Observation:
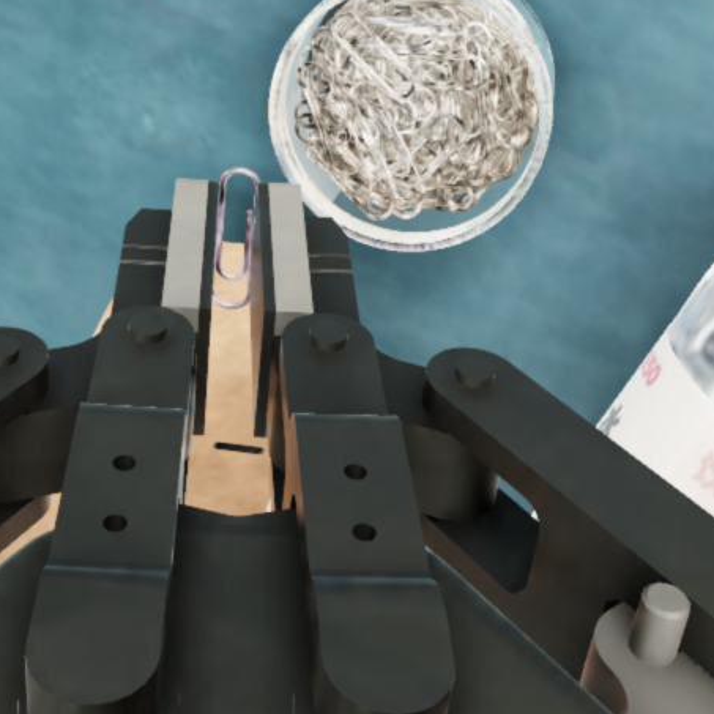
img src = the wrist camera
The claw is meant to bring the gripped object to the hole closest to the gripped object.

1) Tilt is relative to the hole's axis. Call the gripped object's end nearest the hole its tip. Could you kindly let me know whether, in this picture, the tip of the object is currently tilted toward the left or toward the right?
The tip is tilted toward the left.
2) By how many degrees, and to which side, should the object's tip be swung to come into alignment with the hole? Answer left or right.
6 degrees, right
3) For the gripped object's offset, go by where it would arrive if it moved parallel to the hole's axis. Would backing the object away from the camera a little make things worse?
Yes
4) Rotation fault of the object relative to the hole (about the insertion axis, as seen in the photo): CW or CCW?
CCW
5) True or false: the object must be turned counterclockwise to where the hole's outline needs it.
False
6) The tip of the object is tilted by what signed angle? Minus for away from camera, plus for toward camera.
-5°
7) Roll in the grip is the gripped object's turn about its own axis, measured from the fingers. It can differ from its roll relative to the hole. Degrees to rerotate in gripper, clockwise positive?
-8°
